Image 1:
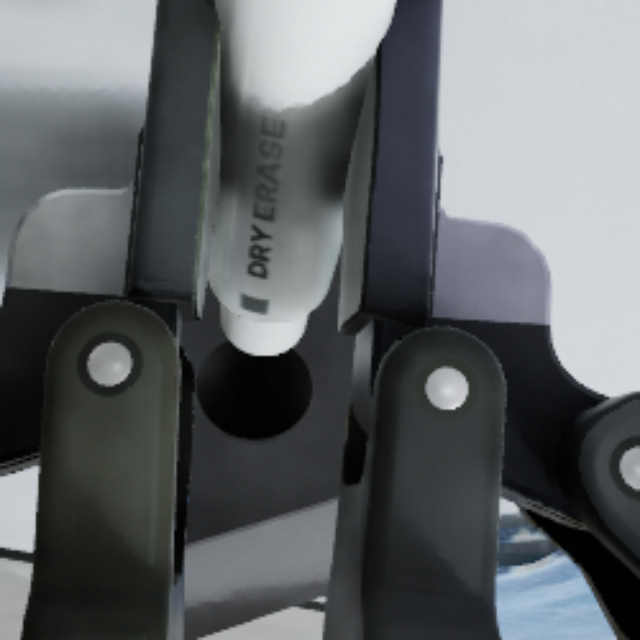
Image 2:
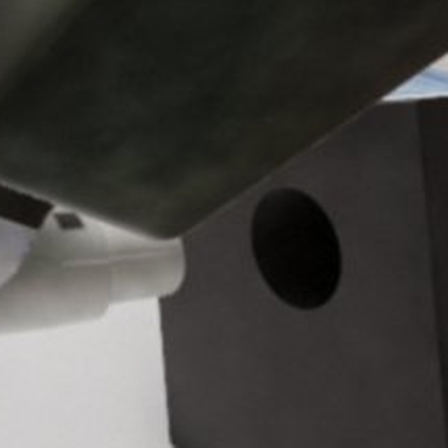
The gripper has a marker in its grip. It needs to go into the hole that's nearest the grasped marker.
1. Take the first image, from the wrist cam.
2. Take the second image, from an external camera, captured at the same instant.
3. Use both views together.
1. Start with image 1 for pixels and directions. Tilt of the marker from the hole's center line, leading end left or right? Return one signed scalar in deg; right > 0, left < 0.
-1
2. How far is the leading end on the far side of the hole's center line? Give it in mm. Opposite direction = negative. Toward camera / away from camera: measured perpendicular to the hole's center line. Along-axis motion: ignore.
-2
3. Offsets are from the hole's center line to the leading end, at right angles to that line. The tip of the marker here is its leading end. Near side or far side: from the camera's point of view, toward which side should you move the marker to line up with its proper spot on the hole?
Far side
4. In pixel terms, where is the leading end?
x=263, y=321
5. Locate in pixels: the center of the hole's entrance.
x=254, y=385
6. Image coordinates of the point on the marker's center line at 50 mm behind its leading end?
x=291, y=95
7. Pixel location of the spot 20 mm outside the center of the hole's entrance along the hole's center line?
x=259, y=327
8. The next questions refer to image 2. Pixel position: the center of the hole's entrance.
x=292, y=247
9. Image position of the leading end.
x=163, y=252
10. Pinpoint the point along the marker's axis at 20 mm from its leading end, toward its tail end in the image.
x=50, y=265
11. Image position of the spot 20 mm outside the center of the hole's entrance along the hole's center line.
x=191, y=261
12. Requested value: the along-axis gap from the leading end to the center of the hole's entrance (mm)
25 mm
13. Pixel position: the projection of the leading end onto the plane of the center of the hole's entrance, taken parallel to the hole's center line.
x=293, y=236
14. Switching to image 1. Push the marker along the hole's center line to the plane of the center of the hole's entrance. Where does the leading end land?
x=256, y=395
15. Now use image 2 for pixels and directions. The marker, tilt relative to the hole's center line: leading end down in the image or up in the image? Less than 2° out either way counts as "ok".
ok
